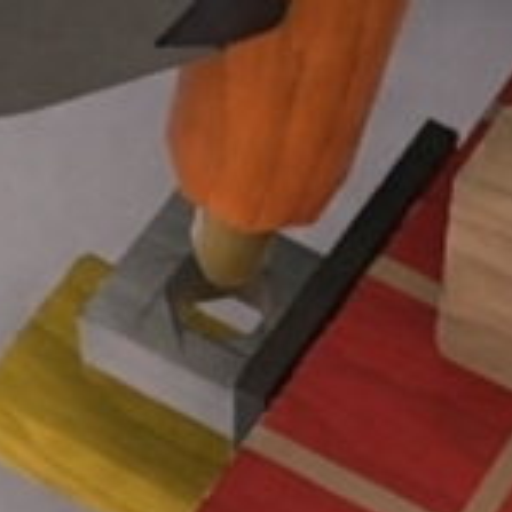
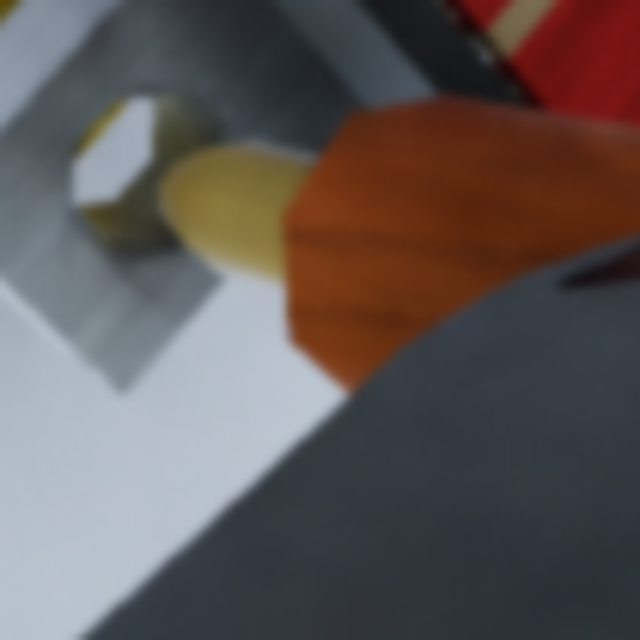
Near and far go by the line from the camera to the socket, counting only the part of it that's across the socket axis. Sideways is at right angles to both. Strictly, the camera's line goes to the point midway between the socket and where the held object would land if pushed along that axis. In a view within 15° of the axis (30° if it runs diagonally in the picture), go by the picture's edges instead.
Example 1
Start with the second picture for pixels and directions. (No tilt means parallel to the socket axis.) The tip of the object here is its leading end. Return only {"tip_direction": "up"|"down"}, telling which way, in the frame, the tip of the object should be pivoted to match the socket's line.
{"tip_direction": "up"}
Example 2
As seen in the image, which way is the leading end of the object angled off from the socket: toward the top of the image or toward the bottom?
bottom
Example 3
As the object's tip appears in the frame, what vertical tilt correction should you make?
Tip tilted up
